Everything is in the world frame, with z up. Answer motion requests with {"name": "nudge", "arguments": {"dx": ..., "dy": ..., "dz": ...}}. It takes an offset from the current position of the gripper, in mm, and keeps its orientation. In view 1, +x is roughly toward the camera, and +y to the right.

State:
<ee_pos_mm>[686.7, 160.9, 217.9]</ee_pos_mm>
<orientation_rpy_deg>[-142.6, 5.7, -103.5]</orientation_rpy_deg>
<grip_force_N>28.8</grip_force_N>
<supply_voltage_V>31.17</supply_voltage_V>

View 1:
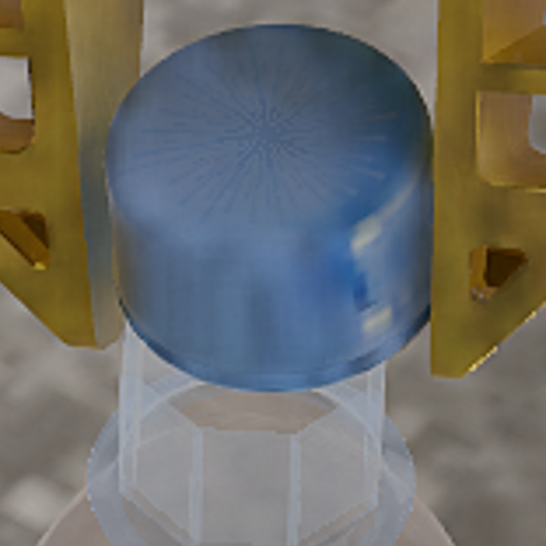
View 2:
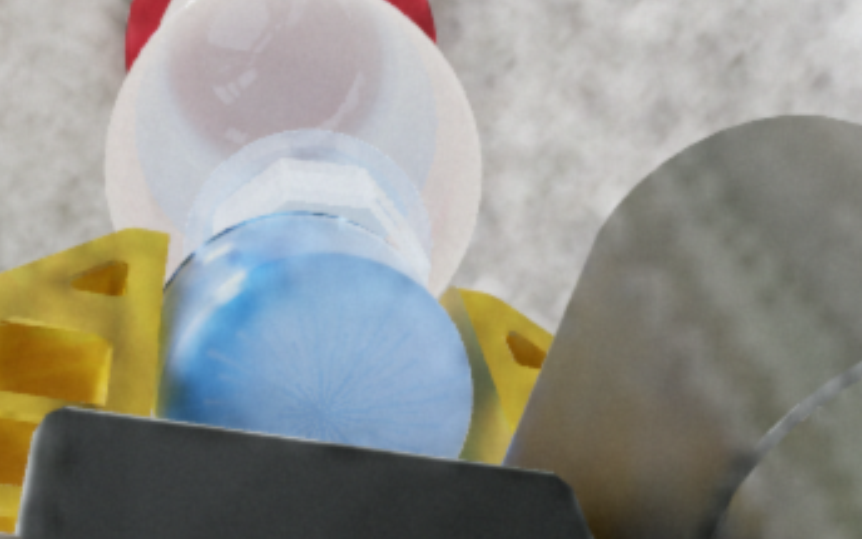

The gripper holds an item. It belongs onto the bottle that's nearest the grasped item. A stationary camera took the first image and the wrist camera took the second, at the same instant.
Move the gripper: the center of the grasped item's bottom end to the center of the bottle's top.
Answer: {"name": "nudge", "arguments": {"dx": 4.2, "dy": -3.0, "dz": -6.0}}
